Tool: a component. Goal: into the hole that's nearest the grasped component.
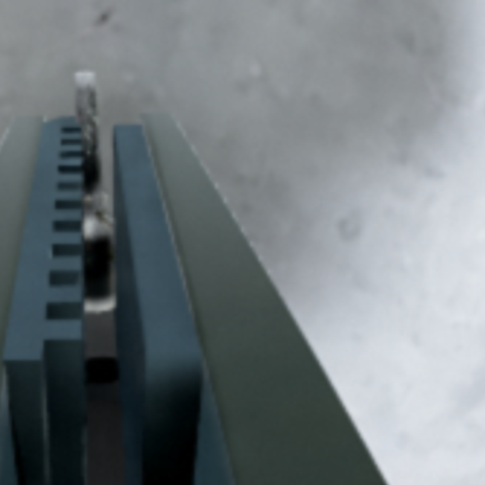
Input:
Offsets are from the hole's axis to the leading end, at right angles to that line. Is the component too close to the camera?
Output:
No.

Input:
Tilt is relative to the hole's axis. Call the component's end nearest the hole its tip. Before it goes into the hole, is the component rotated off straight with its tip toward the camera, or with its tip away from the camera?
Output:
It's rotated with its tip away from the camera.

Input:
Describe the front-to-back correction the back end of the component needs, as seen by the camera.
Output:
Leaning away from the camera

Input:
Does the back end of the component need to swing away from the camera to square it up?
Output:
Yes
